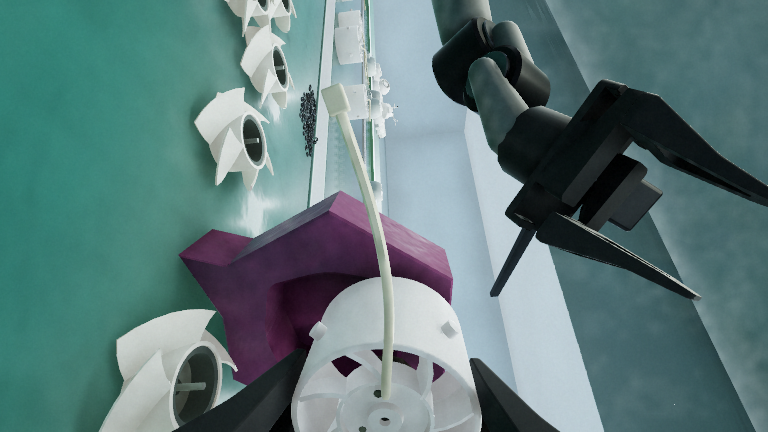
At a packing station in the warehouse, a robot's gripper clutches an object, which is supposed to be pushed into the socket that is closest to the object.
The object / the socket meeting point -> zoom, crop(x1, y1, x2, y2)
crop(150, 32, 550, 432)
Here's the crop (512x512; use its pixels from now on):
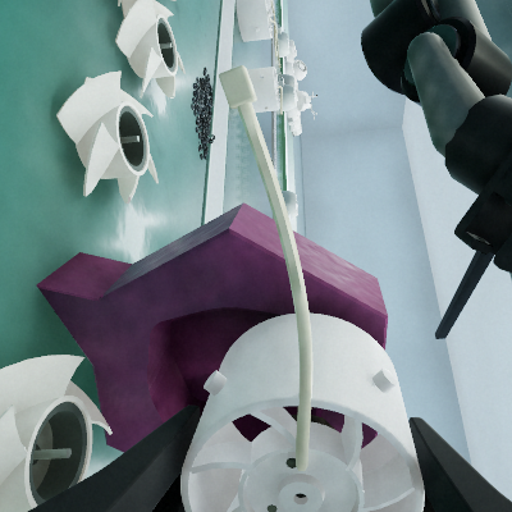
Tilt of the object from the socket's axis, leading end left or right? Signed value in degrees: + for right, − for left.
1.2
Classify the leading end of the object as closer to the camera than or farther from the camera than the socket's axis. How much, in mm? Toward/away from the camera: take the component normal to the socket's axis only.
Closer, 5 mm
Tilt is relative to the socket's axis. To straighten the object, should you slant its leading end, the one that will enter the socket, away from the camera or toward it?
toward
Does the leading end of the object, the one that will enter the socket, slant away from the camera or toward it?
away
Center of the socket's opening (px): (236,386)
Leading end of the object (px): (307,394)
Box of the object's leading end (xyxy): [217, 313, 399, 466]
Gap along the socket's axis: 5 mm
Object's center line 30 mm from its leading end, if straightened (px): (303,490)
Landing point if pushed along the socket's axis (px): (307,381)
